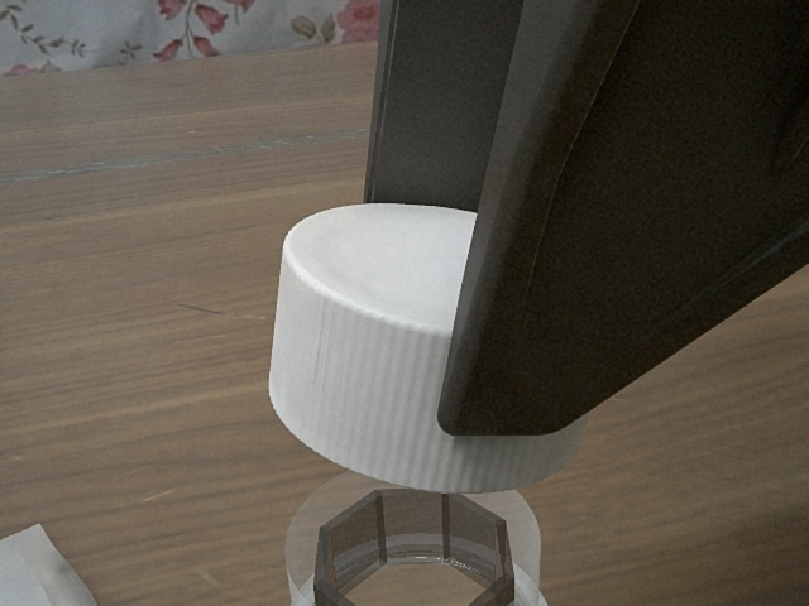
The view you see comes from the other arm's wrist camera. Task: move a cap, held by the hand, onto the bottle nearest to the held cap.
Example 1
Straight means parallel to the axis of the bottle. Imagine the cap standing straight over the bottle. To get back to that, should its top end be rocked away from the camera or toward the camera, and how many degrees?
Toward the camera, 3.4 degrees.

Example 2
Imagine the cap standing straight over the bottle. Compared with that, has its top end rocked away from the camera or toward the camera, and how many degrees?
Away from the camera, 3.4 degrees.

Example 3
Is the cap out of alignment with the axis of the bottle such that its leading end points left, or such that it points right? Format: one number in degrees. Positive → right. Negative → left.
-10.8

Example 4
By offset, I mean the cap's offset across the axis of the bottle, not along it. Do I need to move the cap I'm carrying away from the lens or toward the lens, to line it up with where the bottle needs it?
I need to move it toward the lens.

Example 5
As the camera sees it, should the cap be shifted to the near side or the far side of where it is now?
the near side

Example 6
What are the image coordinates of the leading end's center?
[426, 397]

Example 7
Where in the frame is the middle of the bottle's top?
[413, 550]

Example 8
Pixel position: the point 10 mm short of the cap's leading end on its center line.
[440, 322]

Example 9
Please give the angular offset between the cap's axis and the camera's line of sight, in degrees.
60.2

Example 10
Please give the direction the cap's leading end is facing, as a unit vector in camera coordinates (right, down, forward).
[-0.15, 0.90, 0.41]

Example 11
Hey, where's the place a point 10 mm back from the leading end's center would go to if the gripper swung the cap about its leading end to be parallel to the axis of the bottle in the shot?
[424, 323]

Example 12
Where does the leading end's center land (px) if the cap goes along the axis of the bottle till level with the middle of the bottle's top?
[431, 535]
